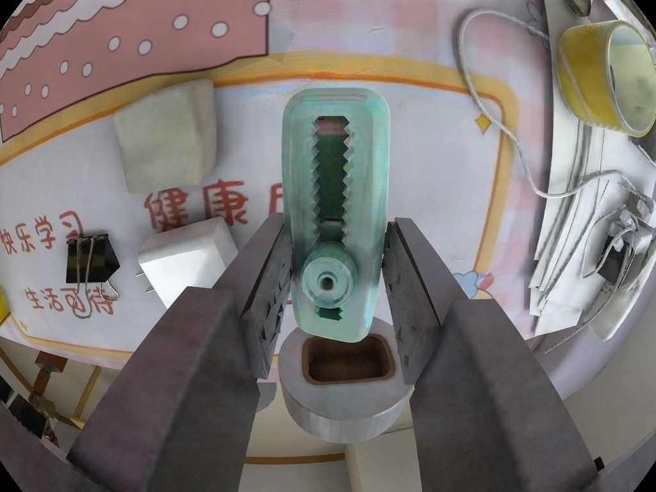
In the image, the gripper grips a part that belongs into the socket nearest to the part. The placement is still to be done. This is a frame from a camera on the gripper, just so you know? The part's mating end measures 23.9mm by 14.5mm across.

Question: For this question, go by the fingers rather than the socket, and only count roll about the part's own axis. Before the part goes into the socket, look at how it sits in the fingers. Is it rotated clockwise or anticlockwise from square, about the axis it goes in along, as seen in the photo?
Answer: It's rotated clockwise from square.
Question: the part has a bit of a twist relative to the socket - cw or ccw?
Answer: cw
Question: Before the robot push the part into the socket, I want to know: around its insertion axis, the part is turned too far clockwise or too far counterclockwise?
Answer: Too far clockwise
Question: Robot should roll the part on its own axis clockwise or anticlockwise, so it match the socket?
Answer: anticlockwise
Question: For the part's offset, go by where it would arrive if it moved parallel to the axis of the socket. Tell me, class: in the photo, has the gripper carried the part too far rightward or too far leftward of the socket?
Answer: It has carried it too far leftward.
